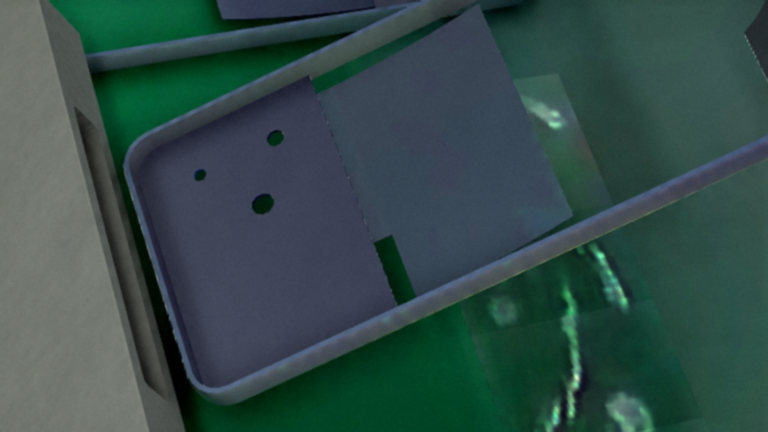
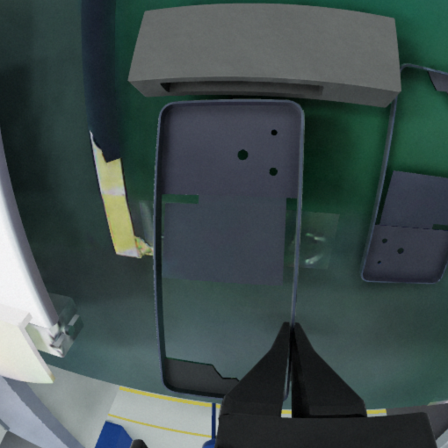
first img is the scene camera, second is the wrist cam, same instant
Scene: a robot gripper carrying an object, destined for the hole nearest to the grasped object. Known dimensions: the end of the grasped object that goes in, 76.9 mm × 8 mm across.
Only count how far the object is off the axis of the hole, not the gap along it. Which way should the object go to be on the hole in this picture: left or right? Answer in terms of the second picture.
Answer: right
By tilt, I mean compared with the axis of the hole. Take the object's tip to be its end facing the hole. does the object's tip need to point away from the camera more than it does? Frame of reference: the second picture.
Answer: yes
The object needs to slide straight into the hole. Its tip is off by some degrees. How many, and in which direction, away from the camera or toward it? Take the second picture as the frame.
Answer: 2 degrees, toward the camera.
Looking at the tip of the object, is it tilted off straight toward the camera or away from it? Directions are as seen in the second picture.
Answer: Toward
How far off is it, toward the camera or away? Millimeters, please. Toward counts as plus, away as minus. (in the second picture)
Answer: -10 mm
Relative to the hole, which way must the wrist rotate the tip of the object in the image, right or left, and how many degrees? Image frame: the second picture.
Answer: Right, 2 degrees
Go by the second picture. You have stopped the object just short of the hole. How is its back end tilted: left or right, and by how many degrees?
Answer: Right, 2°
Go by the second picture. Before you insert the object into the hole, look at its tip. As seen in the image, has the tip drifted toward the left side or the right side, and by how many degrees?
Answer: The left side, 2 degrees
